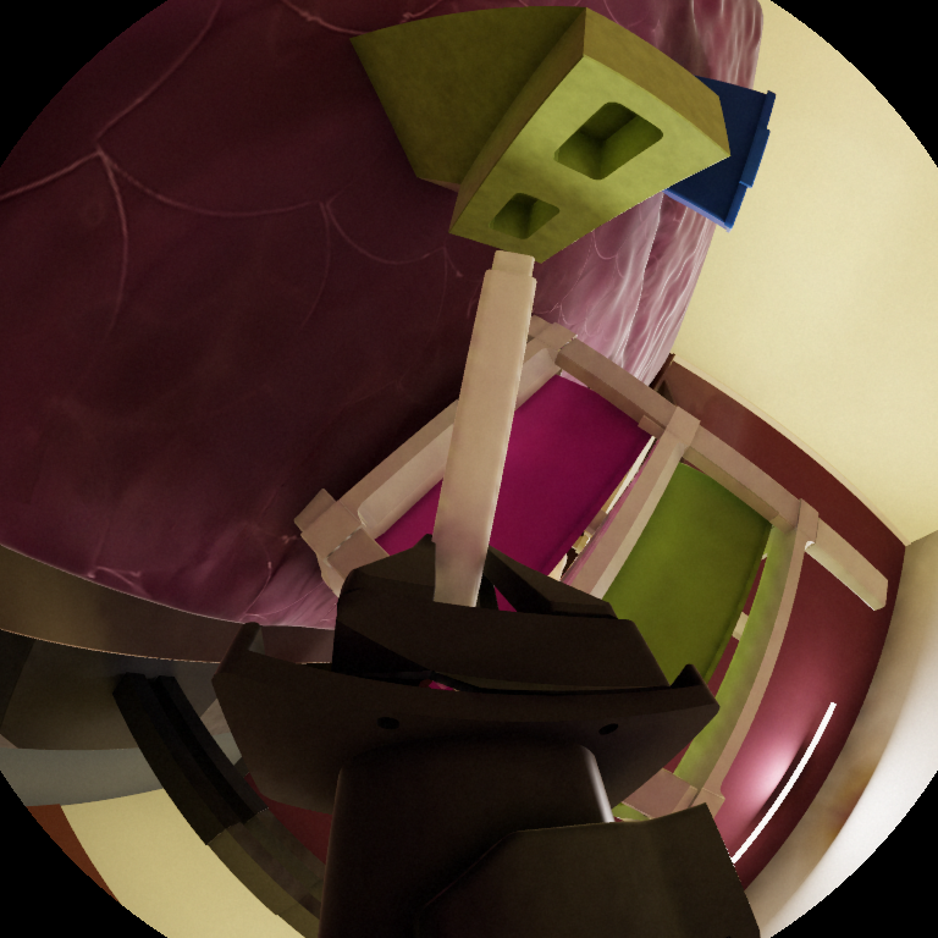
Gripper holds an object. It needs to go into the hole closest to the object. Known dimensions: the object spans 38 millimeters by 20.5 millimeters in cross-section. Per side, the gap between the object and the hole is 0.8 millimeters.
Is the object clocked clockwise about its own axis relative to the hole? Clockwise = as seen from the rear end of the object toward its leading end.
No
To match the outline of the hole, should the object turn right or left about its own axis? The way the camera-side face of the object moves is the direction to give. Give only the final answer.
Right
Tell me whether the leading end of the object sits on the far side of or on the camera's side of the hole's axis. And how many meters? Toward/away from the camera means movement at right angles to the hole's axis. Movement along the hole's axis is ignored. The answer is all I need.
Camera's side, 0.0032 m
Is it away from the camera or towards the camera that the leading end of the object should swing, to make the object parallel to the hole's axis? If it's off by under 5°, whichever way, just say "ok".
Towards
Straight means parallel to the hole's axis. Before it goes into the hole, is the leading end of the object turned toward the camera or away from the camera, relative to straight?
away
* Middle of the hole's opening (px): (521,218)
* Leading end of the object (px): (512,272)
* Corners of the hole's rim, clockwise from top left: (517,190), (563,209), (524,240), (485,227)
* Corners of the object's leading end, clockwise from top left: (495,249), (535,256), (526,292), (493,286)
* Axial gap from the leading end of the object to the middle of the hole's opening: 0.0322 m
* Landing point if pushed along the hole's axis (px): (523,214)
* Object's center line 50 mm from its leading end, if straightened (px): (492,379)
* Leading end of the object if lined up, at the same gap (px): (511,275)
